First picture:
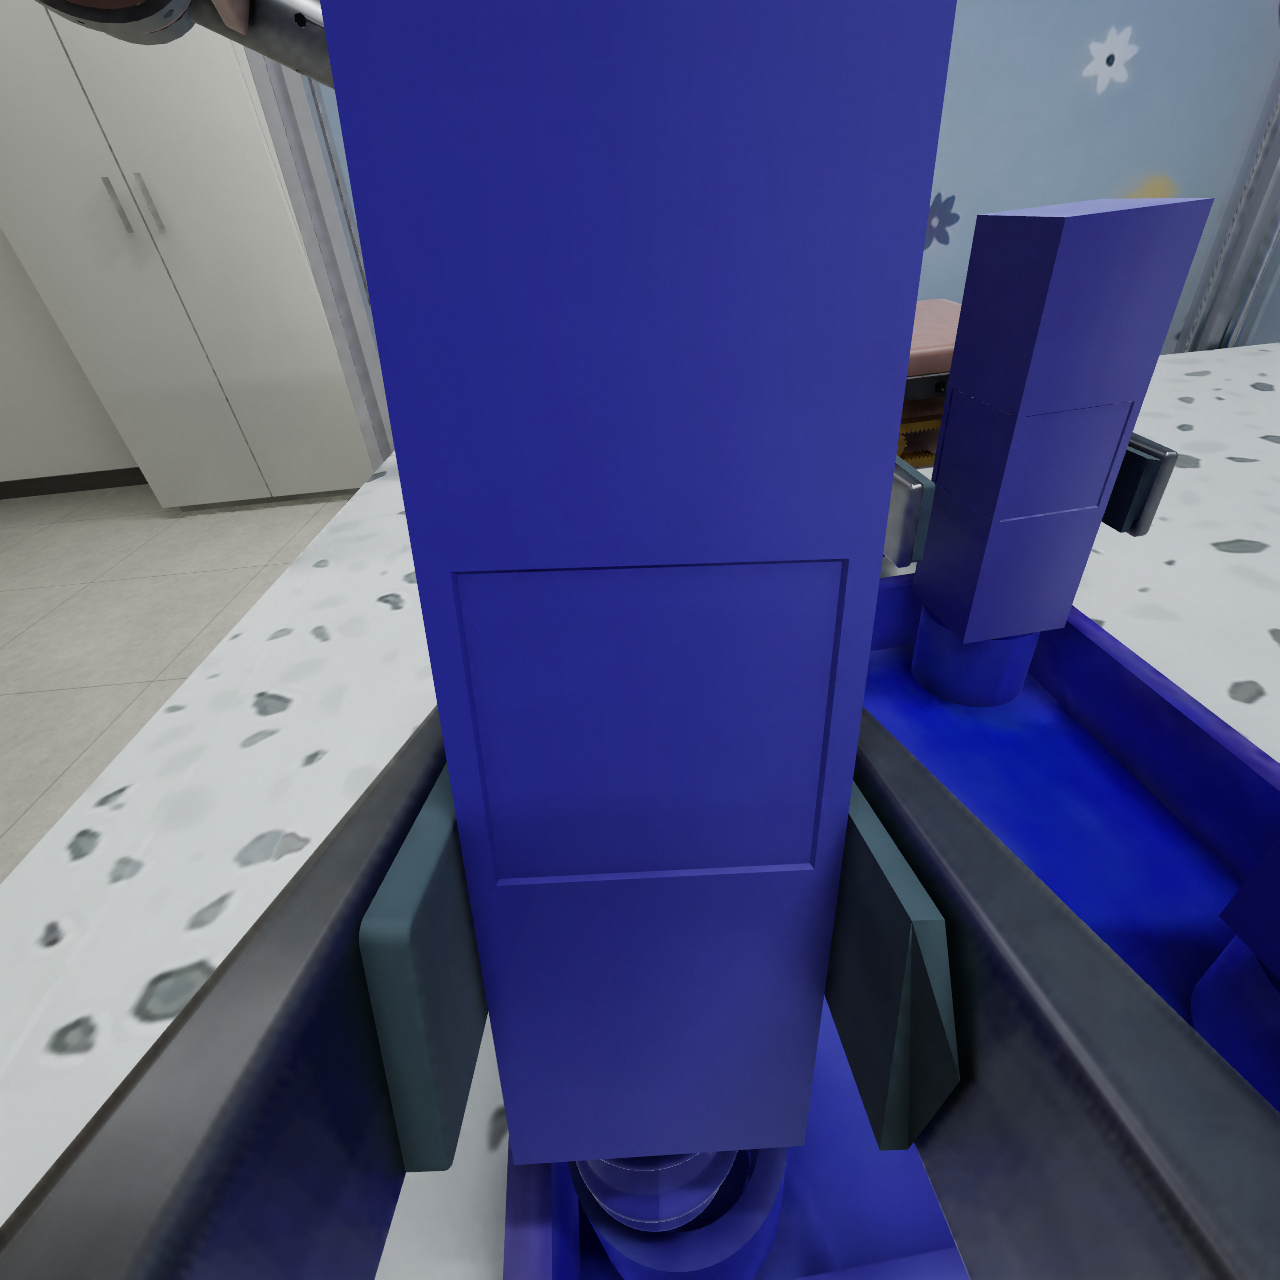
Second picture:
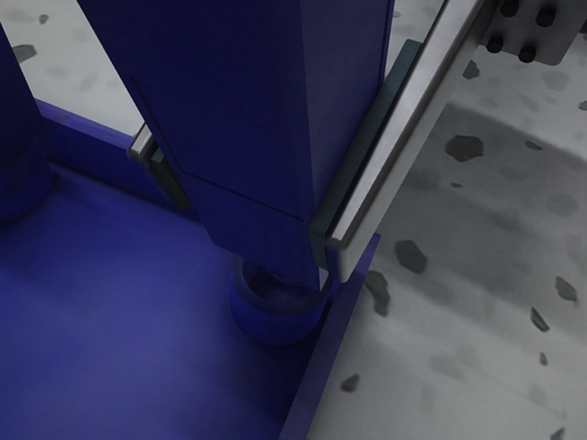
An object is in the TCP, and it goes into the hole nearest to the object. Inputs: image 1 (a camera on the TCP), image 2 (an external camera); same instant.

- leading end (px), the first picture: (653, 1142)
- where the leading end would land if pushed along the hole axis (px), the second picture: (296, 261)
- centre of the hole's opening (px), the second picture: (282, 266)
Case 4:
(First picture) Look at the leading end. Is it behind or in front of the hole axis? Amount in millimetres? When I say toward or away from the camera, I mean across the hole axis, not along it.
in front, 3.2 mm
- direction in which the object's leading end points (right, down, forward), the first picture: [0.02, 0.92, 0.39]
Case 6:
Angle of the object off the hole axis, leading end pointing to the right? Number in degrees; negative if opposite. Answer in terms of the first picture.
-7
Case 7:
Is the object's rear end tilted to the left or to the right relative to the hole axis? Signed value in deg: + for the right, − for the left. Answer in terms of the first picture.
7
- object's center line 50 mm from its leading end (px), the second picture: (283, 168)
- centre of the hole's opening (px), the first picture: (674, 1119)
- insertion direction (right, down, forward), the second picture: [-0.10, 0.56, 0.82]
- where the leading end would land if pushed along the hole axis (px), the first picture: (655, 1153)
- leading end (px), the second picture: (298, 254)
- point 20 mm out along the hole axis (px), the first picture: (664, 1062)
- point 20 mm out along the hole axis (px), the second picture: (288, 231)
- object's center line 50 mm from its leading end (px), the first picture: (647, 863)
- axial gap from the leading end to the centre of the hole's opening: 4.2 mm
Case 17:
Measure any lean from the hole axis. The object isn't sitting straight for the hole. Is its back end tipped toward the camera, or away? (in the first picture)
Away
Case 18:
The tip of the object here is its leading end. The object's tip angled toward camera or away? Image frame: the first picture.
toward
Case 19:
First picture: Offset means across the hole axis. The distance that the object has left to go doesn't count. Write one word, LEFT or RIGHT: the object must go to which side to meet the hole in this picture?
RIGHT
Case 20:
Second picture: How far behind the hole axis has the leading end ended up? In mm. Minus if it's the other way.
2.8
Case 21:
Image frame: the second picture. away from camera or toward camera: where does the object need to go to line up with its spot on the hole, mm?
toward camera, 2.8 mm
